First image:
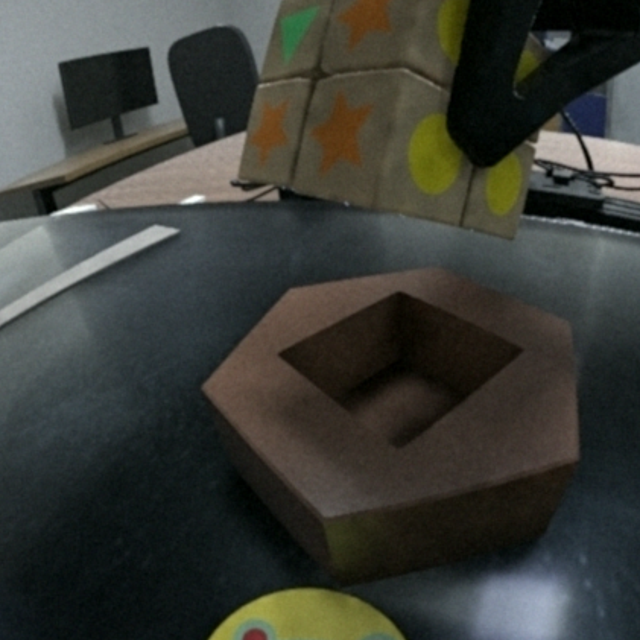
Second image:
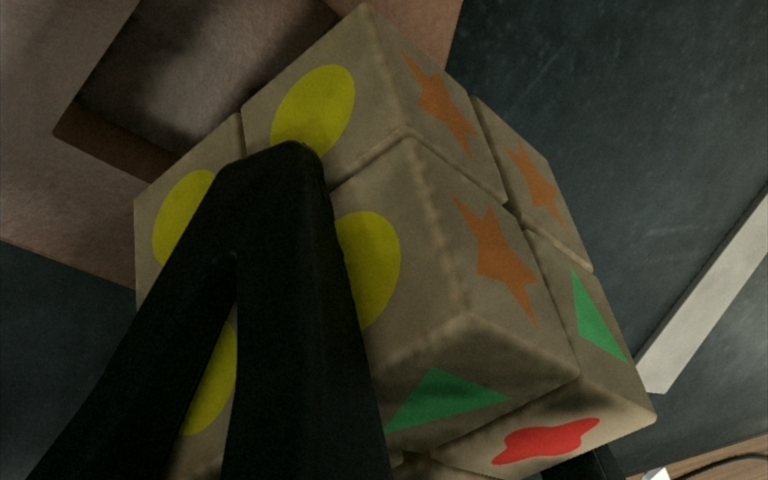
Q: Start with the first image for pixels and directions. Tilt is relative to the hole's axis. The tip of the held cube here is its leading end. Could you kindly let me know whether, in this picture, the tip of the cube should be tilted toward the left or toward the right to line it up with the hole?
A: The tip should be tilted toward the right.
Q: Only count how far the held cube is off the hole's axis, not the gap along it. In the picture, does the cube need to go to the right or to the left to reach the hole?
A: It needs to go to the right.
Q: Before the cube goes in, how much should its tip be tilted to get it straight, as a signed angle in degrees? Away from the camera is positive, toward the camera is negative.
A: +18.0°
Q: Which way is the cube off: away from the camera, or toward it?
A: toward
